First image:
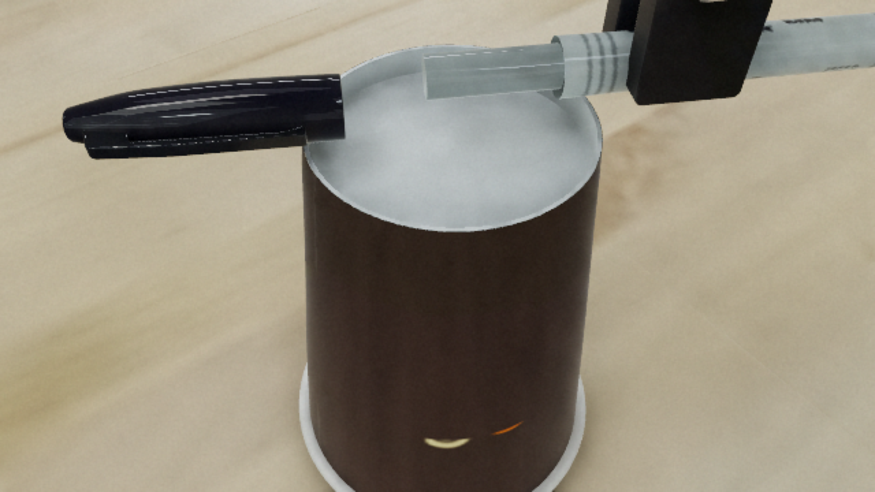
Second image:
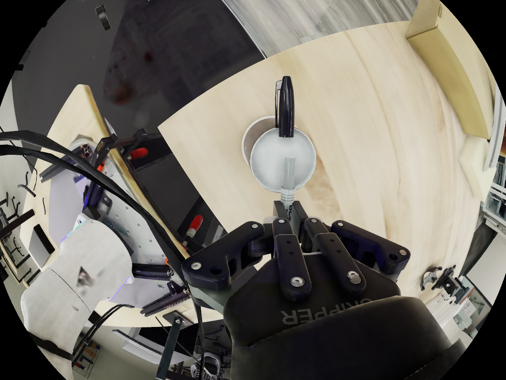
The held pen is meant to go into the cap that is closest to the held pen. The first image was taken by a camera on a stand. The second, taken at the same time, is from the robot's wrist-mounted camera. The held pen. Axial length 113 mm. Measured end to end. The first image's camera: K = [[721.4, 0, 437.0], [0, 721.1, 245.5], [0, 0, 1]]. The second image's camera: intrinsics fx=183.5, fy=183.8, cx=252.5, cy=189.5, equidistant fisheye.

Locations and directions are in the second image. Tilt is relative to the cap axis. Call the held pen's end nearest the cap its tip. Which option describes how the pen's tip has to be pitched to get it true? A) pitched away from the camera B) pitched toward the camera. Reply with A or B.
B
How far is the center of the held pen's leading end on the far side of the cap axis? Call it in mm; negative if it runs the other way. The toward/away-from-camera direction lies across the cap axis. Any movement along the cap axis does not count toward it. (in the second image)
-2.7
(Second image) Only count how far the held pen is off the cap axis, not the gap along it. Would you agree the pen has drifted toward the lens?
Yes
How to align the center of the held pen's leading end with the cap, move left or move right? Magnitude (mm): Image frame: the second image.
Left, 3.8 mm
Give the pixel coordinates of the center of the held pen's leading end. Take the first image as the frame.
[424, 77]
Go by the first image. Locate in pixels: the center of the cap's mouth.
[343, 106]
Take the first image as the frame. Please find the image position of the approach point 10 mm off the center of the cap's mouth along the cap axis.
[394, 103]
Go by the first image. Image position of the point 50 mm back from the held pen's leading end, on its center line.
[669, 56]
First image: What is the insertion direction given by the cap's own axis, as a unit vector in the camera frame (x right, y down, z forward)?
[-0.99, 0.09, -0.11]
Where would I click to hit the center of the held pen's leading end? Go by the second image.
[290, 157]
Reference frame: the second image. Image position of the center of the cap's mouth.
[286, 136]
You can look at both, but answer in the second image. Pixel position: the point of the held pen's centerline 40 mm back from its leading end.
[287, 201]
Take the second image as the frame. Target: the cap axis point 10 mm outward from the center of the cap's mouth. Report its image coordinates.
[285, 148]
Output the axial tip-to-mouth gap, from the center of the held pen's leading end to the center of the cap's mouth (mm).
16.3 mm
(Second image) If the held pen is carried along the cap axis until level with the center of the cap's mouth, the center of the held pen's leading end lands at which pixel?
[290, 137]
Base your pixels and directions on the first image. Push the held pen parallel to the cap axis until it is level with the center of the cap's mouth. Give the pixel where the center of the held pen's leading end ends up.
[341, 82]
